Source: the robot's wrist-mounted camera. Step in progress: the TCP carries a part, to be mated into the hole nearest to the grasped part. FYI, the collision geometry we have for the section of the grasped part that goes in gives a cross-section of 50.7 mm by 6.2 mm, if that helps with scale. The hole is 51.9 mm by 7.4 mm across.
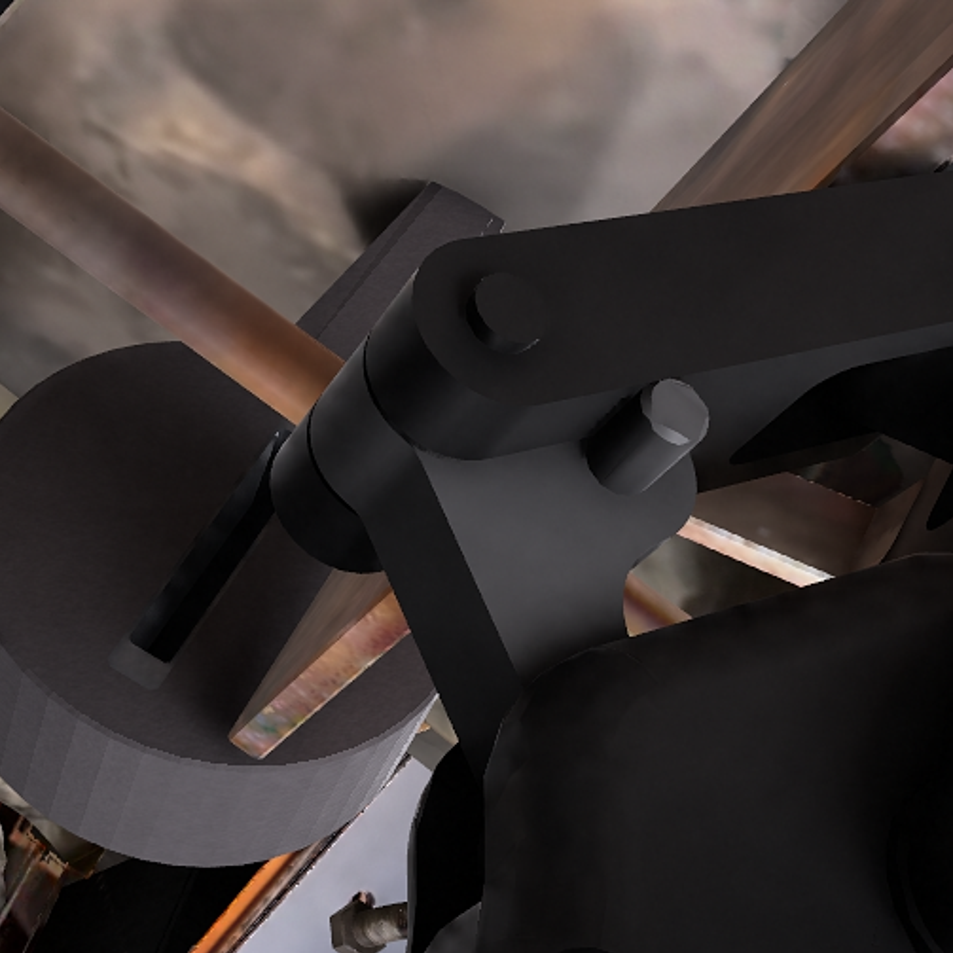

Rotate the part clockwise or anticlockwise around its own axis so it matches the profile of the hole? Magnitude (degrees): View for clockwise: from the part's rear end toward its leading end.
0°
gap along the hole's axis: 5.7 mm

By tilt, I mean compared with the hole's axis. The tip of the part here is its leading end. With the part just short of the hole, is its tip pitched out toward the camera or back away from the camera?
Back away from the camera
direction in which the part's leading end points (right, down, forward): [-0.37, 0.39, 0.84]

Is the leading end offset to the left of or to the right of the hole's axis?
right

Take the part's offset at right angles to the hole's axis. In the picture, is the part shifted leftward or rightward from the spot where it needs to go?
It's shifted rightward.
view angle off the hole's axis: 37°
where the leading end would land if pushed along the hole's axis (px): [311, 644]
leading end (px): [320, 625]

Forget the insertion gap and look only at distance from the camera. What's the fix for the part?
Move it away from the camera.

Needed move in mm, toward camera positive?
-12.9 mm
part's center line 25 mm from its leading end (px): [381, 563]
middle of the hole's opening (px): [227, 539]
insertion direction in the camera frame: [-0.27, 0.56, 0.78]
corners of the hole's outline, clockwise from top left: [281, 426], [319, 447], [168, 664], [126, 640]
